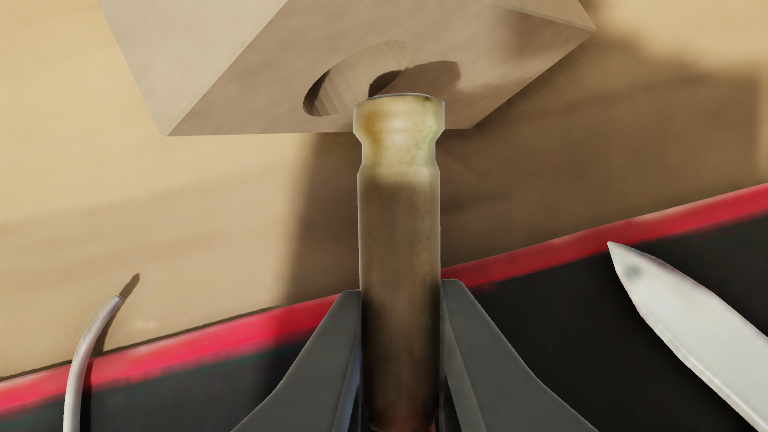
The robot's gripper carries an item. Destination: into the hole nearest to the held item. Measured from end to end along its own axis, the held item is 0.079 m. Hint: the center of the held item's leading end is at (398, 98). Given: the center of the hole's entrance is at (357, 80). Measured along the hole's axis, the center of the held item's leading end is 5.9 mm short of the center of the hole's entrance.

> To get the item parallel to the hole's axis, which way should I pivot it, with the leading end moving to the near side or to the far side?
far side
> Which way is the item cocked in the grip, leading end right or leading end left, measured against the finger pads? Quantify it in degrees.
left, 3 degrees
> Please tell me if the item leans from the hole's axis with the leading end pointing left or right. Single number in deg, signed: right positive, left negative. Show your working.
Leading end at (398, 98)
50 mm back along its center line: (412, 411)
If it were straight, that would be at (558, 381)
The difference has a component of 145.3 px left
At about 6.56 px/mm, that's 145.3 / 6.56 = 22.1 mm
Its tail end leans asin(22.1 / 50) = 26° that way, so its leading end points right
Final answer: 26
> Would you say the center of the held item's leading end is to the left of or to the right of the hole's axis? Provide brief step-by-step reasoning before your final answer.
Leading end at (398, 98), hole at (357, 80)
Gap along the axis ≈ 5.9 mm
Pushed straight in, it lands at (381, 68)
Its miss has a component of 26.5 px right
Scale that way ≈ 6.18 px/mm
Offset = 26.5 / 6.18 = 4.3 mm
Final answer: right
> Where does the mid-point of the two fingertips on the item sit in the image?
(399, 315)
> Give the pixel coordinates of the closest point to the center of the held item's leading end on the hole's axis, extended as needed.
(374, 110)
